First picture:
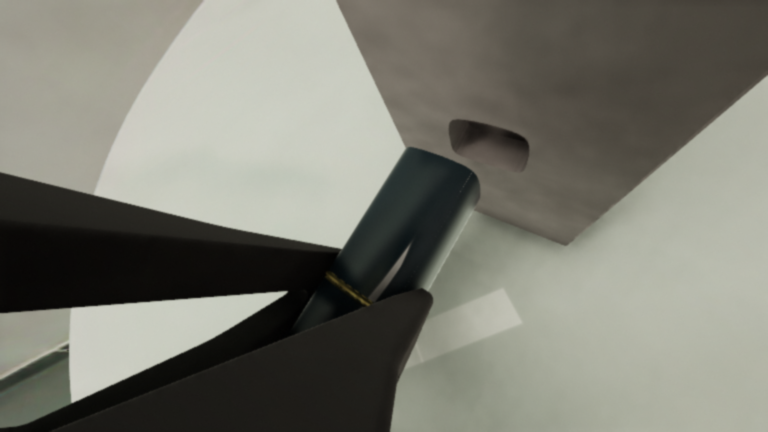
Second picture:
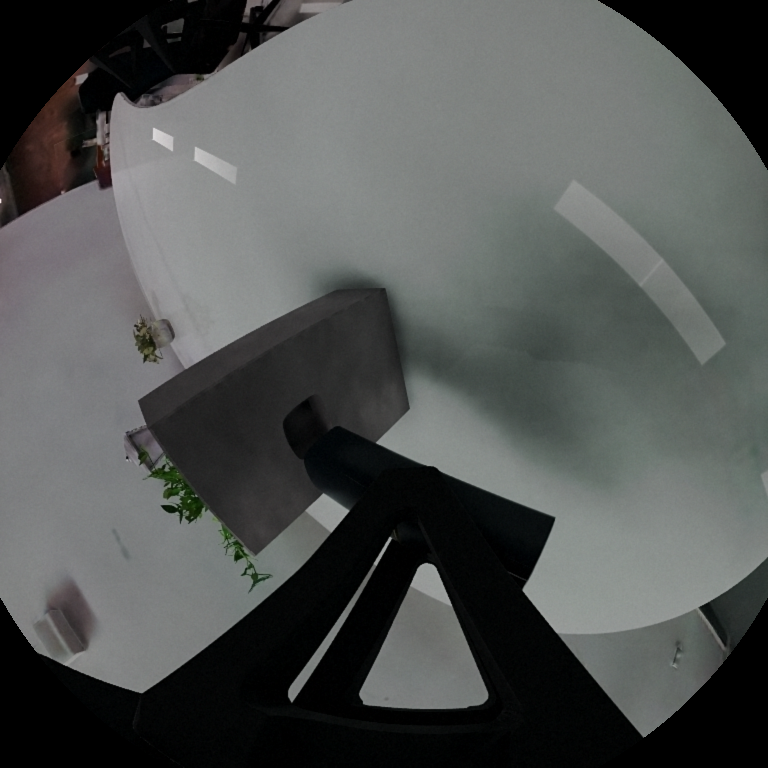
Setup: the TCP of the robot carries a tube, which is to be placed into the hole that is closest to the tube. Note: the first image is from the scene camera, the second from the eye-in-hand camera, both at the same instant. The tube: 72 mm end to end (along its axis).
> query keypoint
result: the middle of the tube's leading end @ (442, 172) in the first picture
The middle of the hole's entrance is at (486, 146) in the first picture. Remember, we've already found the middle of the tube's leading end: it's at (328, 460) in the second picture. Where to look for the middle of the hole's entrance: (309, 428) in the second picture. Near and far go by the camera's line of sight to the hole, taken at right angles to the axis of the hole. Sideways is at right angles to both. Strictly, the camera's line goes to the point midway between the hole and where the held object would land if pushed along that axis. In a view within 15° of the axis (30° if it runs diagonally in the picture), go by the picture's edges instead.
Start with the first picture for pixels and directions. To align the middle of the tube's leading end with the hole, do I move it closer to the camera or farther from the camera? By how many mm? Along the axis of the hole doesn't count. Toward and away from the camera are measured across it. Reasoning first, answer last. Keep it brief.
The first picture: leading end at (442, 172), hole at (486, 146)
The second picture: leading end at (328, 460), hole at (309, 428)
Let g be the gap along the axis, d the offset away from the first picture's camera, and s the offset to the right in the first picture
s ≈ -7.0 mm
In the first picture it looks 10.1 mm out along the axis: 0.87 g + 0.49 d + 0.02 s = 10.1
In the second picture it looks 6.9 mm across the axis (down is positive): -0.64 d - 0.76 s = 6.9
Solving: g = 13.2 mm, d = -2.5 mm
Final answer: farther, 2.5 mm
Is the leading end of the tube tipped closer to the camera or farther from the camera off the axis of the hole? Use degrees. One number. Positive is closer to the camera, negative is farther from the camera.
-1
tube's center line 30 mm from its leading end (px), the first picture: (383, 272)
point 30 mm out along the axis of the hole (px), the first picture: (436, 242)
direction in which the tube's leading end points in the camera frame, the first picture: [0.52, -0.84, 0.14]
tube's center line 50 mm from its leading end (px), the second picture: (457, 529)
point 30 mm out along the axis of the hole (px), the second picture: (369, 456)
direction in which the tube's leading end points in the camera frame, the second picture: [-0.76, -0.23, 0.61]
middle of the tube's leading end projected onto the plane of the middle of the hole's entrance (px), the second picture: (306, 447)
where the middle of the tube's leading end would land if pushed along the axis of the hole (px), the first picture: (464, 131)
